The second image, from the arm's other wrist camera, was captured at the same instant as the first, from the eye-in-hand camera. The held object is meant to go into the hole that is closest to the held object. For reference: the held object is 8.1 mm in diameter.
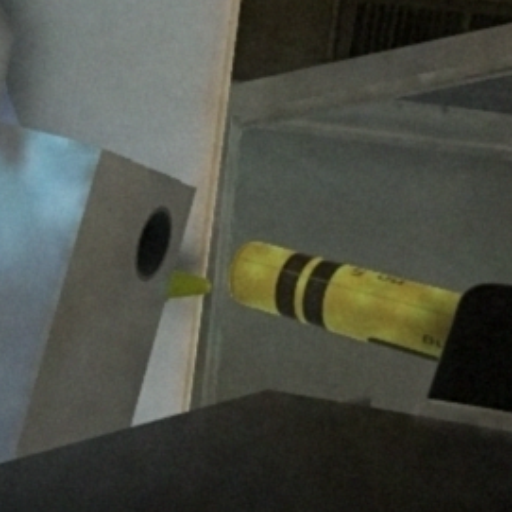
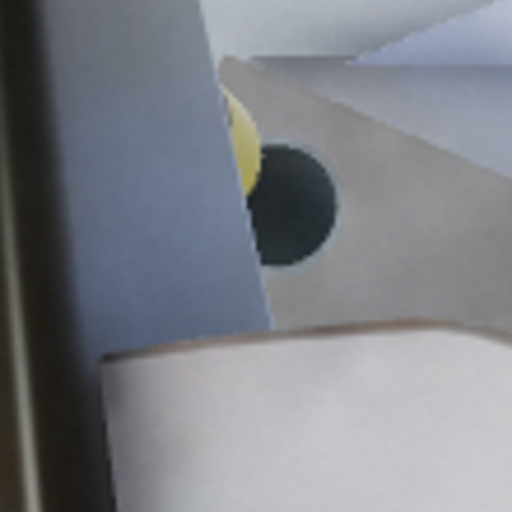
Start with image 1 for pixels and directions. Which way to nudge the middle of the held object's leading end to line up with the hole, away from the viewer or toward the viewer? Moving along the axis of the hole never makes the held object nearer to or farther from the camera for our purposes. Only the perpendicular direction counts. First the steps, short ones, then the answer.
Image 1: leading end at (245, 271), hole at (154, 243)
Image 2: leading end at (203, 157), hole at (273, 204)
Let g be the gap along the axis, d the offset away from image 1's camera, and s the offset downward in image 1
s ≈ 0.2 mm
In image 1 it looks 12.2 mm out along the axis: 0.91 g + 0.41 d = 12.2
In image 2 it looks -3.2 mm across the axis (right is positive): 0.75 d + 0.66 s = -3.2
Solving: g = 15.4 mm, d = -4.4 mm
Answer: away
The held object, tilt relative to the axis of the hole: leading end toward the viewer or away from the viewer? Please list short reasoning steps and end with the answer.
If it were straight, the held object would be seen about 71° from end-on
It's seen about 58° from end-on
Its tail end leans 71 - 58 = 13° toward the viewer, so its leading end points away from the viewer
Answer: away
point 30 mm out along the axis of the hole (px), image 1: (363, 302)
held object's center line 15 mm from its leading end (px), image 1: (348, 300)
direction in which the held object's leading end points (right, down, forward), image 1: [-0.80, -0.18, 0.57]
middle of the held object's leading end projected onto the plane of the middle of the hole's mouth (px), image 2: (246, 258)
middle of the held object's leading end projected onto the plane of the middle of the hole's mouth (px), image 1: (140, 241)
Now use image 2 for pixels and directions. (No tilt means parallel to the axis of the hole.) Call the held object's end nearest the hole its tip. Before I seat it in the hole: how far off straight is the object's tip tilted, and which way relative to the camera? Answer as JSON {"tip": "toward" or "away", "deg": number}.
{"tip": "away", "deg": 8}
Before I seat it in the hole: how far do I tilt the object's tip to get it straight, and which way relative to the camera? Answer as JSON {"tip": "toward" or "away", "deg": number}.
{"tip": "toward", "deg": 8}
